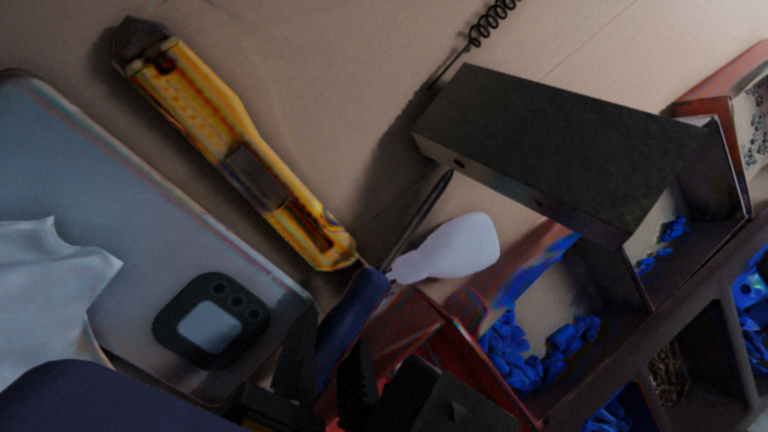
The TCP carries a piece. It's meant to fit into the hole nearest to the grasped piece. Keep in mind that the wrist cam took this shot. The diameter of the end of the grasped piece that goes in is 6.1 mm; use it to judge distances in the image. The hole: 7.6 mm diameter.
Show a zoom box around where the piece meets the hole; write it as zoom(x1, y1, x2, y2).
zoom(400, 120, 500, 220)
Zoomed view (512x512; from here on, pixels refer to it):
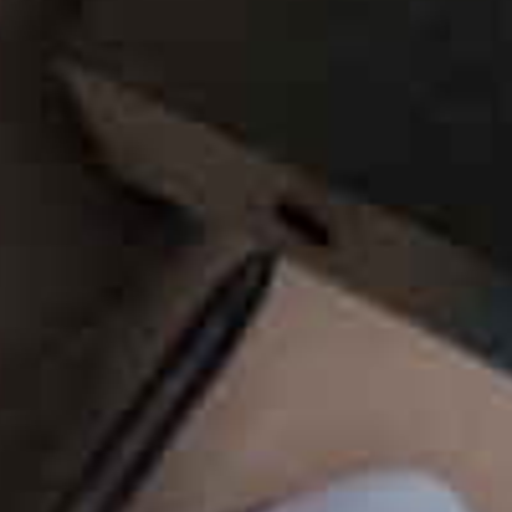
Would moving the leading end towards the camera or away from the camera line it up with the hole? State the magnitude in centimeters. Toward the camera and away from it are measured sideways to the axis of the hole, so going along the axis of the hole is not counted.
0.31 cm towards
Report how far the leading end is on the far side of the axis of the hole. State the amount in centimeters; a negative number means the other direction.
0.31
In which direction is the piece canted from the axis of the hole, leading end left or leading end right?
Left
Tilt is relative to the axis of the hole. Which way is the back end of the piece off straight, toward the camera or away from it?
Toward the camera, by 7°.
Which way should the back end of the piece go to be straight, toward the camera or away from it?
Away from the camera, by 7°.
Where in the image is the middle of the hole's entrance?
(303, 224)
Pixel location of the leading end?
(275, 243)
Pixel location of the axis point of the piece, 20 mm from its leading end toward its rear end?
(170, 392)
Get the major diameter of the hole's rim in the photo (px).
73
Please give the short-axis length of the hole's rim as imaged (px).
25
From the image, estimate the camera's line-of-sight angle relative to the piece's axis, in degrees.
64
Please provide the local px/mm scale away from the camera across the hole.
3.4
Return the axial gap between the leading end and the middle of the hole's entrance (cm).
0.23
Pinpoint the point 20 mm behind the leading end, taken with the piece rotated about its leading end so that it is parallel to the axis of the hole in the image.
(159, 392)
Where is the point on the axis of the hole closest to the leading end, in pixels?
(290, 242)
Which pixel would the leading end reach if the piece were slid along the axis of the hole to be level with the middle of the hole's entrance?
(288, 226)
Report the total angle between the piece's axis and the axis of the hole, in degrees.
8
